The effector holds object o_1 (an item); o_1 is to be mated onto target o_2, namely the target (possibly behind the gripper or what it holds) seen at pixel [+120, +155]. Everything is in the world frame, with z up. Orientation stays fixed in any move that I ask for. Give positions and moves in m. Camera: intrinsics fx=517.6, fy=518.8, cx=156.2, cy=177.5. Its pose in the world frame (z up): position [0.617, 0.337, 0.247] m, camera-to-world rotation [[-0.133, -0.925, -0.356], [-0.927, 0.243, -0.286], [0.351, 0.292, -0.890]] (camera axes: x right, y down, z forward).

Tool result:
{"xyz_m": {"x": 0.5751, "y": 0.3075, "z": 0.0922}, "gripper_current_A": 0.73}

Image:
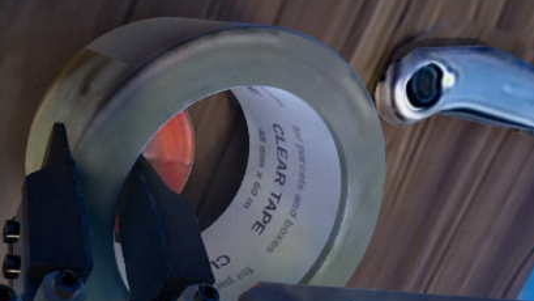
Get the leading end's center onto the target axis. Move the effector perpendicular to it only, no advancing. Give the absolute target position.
{"x": 0.5810, "y": 0.3256, "z": 0.0922}
